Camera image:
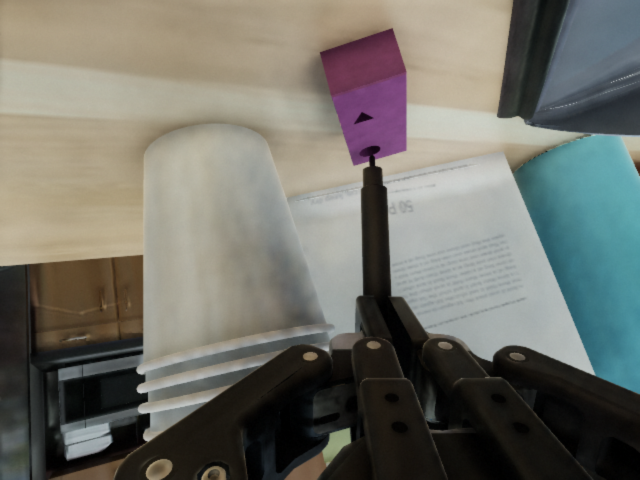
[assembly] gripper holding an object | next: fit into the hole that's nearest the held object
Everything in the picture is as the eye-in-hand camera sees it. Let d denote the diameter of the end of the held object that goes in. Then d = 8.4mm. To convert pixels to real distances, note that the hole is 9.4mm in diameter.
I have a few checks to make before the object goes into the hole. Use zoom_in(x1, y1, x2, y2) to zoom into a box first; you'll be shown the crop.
zoom_in(340, 120, 440, 220)
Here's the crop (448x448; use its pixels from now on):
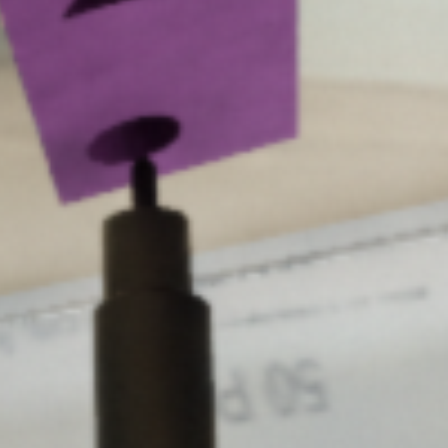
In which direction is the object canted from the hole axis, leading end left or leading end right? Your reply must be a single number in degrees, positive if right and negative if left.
12
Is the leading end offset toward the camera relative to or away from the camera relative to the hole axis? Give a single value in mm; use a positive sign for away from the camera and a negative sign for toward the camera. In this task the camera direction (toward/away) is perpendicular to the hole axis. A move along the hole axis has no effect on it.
-2.0
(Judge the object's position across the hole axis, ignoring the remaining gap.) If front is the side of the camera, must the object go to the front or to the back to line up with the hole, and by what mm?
To the back, 2.0 mm.
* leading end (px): [143, 157]
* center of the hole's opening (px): [134, 140]
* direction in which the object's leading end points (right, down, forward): [0.00, -0.97, 0.25]
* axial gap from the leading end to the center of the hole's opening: 2.9 mm
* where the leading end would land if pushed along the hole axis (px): [135, 130]
